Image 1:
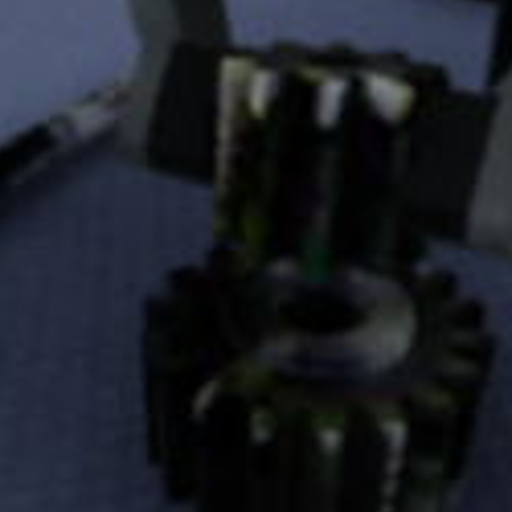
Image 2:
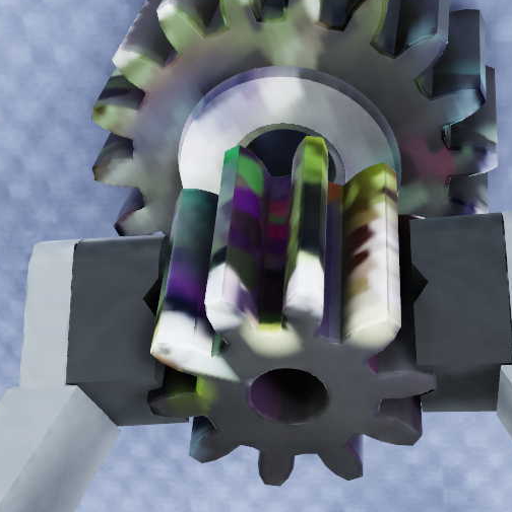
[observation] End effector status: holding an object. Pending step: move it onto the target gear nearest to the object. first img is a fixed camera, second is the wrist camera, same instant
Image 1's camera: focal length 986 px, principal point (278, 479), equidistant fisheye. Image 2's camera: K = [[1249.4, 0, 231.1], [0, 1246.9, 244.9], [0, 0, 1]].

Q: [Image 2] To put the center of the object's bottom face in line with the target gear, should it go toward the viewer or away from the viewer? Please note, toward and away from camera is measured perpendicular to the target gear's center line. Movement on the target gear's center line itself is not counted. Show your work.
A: Image 2: leading end at (297, 237), target gear at (286, 176)
Image 1: leading end at (322, 237), target gear at (320, 305)
Let g be the gap along the axis, d the offset away from image 2's camera, and s the offset to the right in image 2
s ≈ 3.0 mm
In image 2 it looks 6.6 mm out along the axis: 0.51 g + 0.86 d - 0.02 s = 6.6
In image 1 it looks 9.4 mm out along the axis: 0.82 g + 0.43 d + 0.37 s = 9.4
Solving: g = 8.8 mm, d = 2.5 mm
Answer: Toward

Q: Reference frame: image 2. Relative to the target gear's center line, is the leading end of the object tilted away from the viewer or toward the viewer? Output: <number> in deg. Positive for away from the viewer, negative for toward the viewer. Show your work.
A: Leading end at (297, 237)
20 mm back along its center line: (290, 361)
If it were straight, that would be at (275, 339)
The difference has a component of 19.3 px away from the viewer
At about 7.54 px/mm, that's 19.3 / 7.54 = 2.6 mm
Its rear end leans asin(2.6 / 20) = 7° that way, so its leading end points toward the viewer
Answer: -7

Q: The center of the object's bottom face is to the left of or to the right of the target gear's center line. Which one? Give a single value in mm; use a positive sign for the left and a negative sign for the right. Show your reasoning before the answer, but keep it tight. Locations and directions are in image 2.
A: Leading end at (297, 237), target gear at (286, 176)
Gap along the axis ≈ 8.7 mm
Pushed straight on, it lands at (306, 199)
Its miss has a component of 24.5 px to the right
Scale that way ≈ 8.19 px/mm
Offset = 24.5 / 8.19 = 3.0 mm
Answer: -3.0
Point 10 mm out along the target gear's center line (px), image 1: (325, 244)
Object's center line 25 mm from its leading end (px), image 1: (337, 60)
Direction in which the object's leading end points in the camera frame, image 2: [0.08, -0.66, 0.75]
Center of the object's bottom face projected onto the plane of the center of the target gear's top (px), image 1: (317, 289)

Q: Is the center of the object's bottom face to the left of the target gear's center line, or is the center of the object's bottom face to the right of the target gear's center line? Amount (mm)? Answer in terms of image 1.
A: Left, 0.5 mm

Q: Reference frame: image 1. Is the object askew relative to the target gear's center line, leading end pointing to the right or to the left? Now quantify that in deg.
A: 0°
